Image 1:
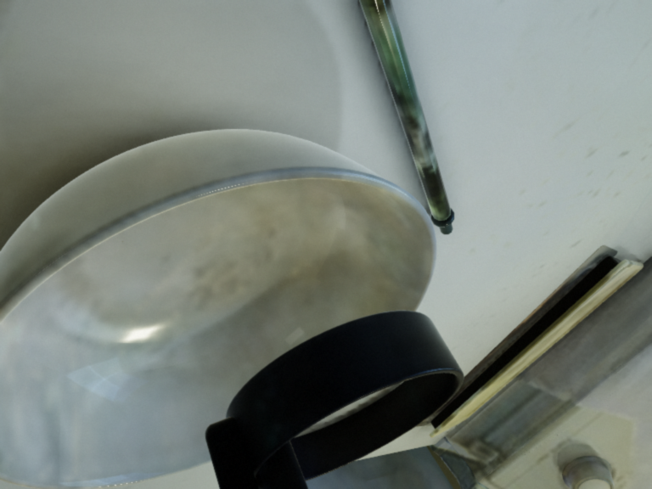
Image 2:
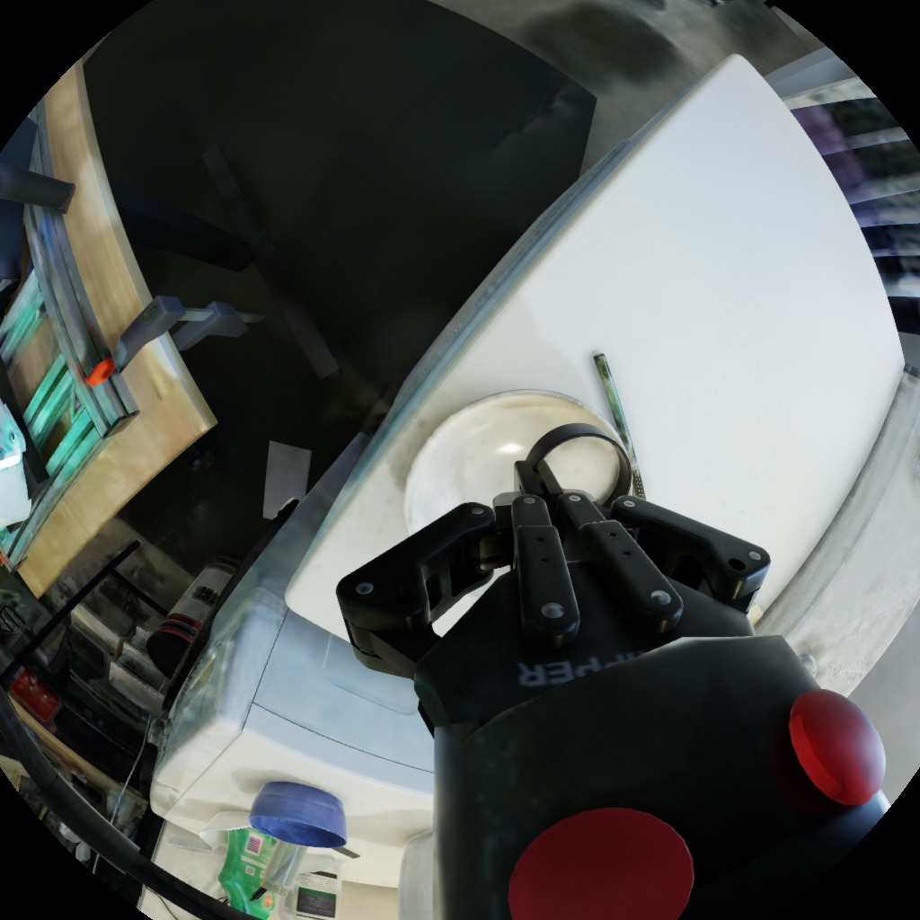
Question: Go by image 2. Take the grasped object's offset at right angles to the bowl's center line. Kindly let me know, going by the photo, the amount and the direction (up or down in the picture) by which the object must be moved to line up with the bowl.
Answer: Down, 35.1 mm
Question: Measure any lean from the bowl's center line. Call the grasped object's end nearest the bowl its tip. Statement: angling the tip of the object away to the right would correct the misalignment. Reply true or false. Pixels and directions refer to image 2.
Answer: false
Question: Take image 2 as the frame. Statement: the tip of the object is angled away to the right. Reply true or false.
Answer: true
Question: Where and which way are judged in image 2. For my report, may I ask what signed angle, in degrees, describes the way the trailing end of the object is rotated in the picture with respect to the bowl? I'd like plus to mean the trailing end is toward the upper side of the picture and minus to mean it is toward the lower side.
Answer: -6°
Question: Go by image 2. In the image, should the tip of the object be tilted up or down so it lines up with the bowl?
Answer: down
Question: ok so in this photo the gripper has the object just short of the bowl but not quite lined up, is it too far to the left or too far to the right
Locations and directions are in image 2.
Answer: too far to the right
